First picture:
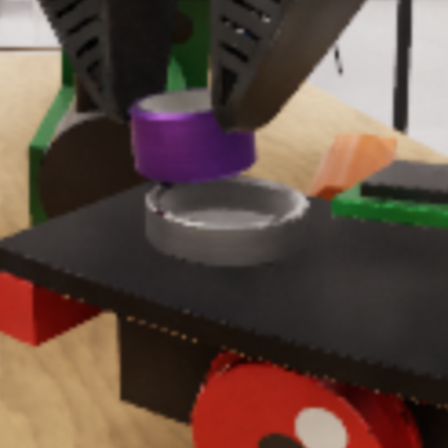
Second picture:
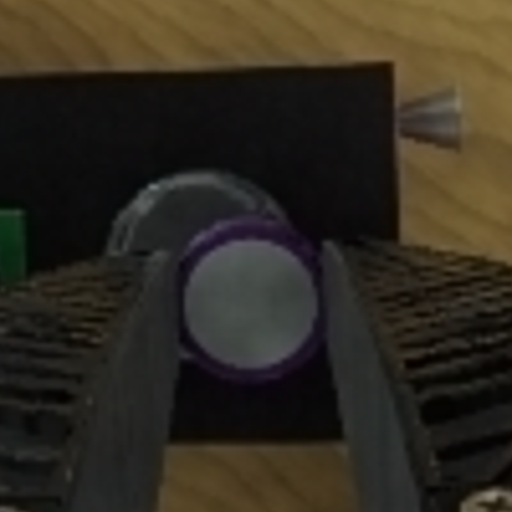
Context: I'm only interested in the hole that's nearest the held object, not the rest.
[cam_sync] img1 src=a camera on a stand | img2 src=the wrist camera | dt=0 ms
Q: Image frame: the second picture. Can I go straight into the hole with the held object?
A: No. Tilt the held object's back end 6° to the left and 3° toward the bottom of the picture, pivoting on its leading end. Move the held object 7 mm to the left and 2 mm toward the top of the picture. Then push it straight in.
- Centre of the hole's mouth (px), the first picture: (227, 199)
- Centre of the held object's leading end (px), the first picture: (196, 166)
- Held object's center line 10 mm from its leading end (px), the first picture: (189, 100)
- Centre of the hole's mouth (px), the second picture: (198, 269)
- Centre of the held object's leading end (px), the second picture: (251, 291)
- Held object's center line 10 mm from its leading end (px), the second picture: (250, 304)
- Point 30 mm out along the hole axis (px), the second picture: (152, 320)
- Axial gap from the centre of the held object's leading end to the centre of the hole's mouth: 3 mm
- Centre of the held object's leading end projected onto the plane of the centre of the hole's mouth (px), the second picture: (254, 286)
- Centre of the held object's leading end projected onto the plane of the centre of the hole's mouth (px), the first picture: (196, 186)
